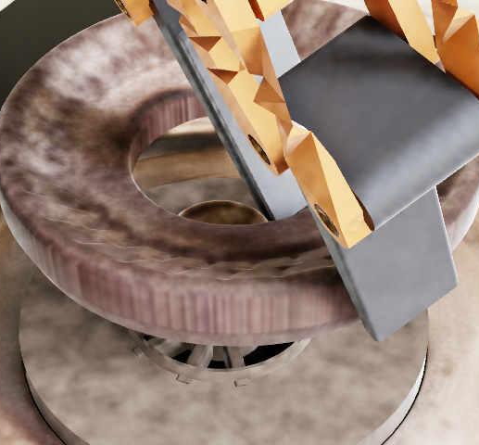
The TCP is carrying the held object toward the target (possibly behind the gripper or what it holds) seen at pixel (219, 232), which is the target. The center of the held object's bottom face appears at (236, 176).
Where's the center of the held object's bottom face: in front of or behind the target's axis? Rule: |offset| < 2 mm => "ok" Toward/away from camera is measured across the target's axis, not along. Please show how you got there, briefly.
Bottom at (236, 176), target at (219, 232)
Gap along the axis ≈ 8.8 mm
Pushed straight on, it lands at (237, 201)
Its miss has a component of 29.9 px away from the viewer
Scale that way ≈ 2.56 px/mm
Offset = 29.9 / 2.56 = 11.7 mm
Answer: behind
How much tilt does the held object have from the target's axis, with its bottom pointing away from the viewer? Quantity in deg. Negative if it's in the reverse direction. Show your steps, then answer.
Bottom at (236, 176)
10 mm back along its center line: (236, 145)
If it were straight, that would be at (236, 145)
The difference has a component of 0.2 px toward the viewer
At about 2.44 px/mm, that's 0.2 / 2.44 = 0.1 mm
Its top leans asin(0.1 / 10) = 1° that way, so its bottom points away from the viewer
Answer: +1
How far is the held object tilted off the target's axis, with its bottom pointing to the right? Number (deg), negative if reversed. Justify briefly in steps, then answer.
Bottom at (236, 176)
10 mm back along its center line: (236, 145)
If it were straight, that would be at (236, 145)
The difference has a component of 0.3 px to the left
At about 3.98 px/mm, that's 0.3 / 3.98 = 0.1 mm
Its top leans asin(0.1 / 10) = 1° that way, so its bottom points to the right
Answer: +1
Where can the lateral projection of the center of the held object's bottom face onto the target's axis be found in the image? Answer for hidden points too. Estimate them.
(219, 206)
